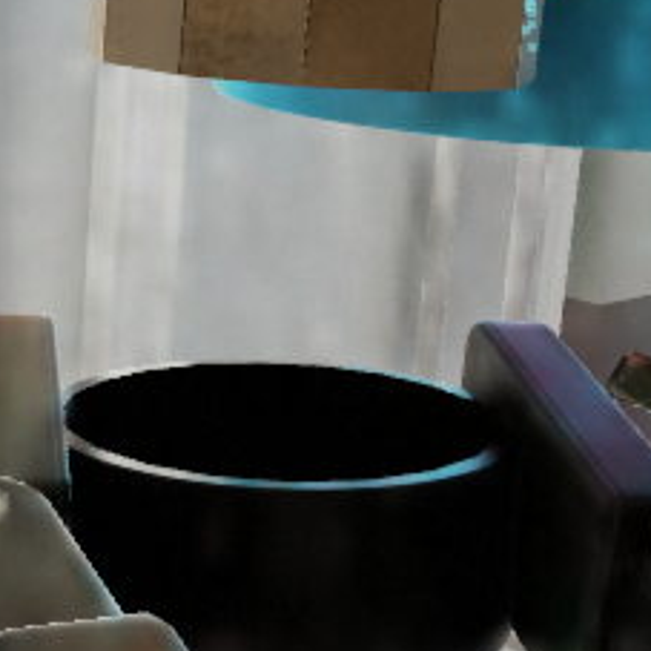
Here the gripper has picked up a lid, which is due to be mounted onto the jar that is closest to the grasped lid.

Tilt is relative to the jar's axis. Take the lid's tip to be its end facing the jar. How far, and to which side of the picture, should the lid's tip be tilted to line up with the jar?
4° to the right
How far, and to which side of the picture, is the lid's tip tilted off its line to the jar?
4° to the left
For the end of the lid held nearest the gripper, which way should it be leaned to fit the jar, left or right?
left
